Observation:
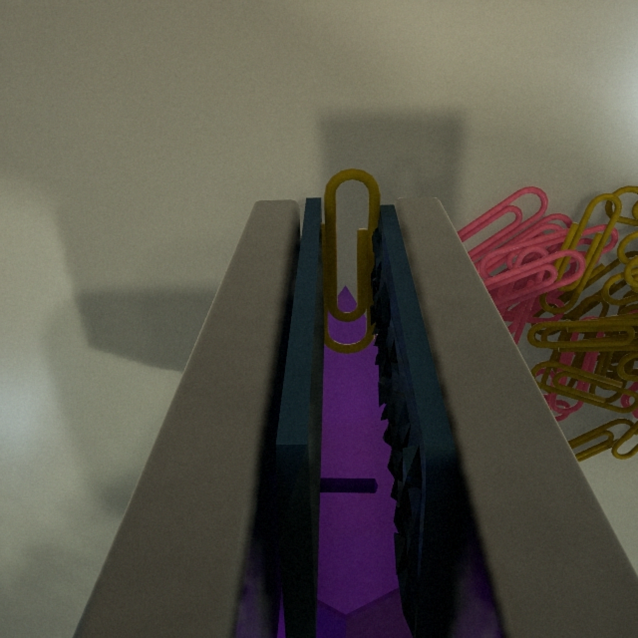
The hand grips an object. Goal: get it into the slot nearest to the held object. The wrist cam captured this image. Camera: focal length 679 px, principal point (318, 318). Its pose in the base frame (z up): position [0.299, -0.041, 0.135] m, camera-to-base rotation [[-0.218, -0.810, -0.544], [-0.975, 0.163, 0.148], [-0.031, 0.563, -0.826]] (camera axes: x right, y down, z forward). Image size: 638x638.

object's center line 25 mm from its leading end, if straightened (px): (347, 197)
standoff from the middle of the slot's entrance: 21 mm
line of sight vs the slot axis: 42°

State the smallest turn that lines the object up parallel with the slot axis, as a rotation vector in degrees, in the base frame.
[1, 3, 0]

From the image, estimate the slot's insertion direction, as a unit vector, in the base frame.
[-0.98, 0.20, 0.00]

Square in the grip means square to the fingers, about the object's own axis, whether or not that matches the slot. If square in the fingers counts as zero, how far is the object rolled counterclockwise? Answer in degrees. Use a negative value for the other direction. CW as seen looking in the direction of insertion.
0
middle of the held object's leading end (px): (347, 353)

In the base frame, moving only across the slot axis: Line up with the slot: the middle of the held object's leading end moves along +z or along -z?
+z

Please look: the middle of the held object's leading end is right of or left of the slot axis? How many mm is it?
0 mm

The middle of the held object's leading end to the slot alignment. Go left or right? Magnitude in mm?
0 mm
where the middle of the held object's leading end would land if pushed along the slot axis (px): (347, 453)
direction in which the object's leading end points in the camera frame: [0.03, 0.80, 0.60]
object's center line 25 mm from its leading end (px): (346, 201)

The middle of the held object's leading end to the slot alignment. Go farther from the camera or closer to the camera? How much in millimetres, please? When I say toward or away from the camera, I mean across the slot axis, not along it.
closer, 7 mm

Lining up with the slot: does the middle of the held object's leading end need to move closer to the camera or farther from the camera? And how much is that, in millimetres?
closer, 7 mm
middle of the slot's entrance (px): (345, 485)

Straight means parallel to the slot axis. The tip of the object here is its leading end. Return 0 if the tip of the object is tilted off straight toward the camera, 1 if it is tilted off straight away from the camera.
1

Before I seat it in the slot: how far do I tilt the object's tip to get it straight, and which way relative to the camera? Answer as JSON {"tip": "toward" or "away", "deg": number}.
{"tip": "toward", "deg": 3}
